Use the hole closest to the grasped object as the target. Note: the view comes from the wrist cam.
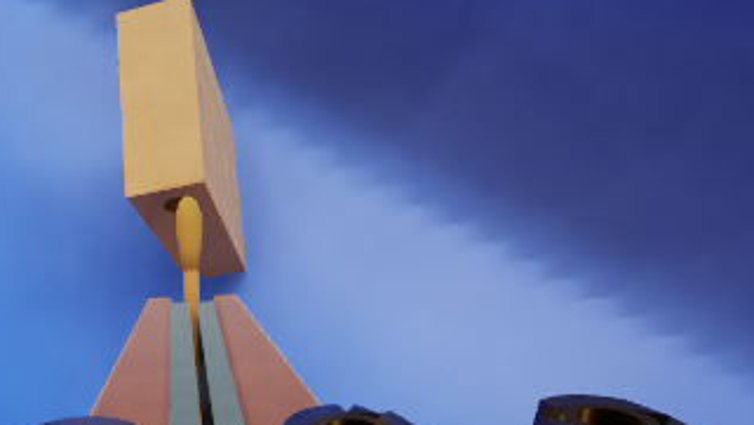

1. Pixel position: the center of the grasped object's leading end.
(187, 197)
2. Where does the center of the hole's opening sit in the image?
(179, 205)
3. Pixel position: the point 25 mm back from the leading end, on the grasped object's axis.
(193, 335)
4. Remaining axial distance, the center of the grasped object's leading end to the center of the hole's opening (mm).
3 mm
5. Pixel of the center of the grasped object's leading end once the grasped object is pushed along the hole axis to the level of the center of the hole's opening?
(186, 181)
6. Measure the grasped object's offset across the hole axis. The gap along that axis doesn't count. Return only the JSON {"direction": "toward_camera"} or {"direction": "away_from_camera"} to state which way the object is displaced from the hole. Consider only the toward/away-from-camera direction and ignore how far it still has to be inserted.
{"direction": "toward_camera"}
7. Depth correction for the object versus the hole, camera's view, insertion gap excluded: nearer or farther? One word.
farther
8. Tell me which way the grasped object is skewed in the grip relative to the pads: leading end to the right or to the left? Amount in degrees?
0°
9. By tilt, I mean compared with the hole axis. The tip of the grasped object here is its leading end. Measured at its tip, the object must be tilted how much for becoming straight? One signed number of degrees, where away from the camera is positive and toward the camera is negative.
+15°
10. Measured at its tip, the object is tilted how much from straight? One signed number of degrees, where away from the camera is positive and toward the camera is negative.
-15°
